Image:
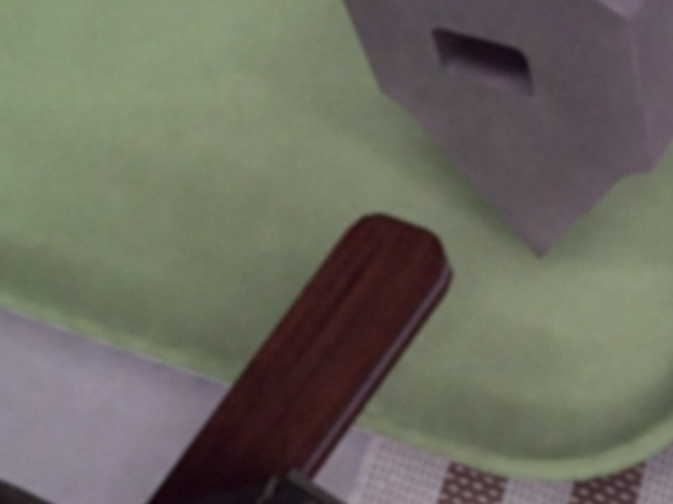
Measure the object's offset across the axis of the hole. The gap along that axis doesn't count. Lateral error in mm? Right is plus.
7.6 mm
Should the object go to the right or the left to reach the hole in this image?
The left
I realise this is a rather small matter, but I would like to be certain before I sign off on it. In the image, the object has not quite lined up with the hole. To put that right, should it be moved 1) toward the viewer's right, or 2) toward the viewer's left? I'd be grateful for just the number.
2
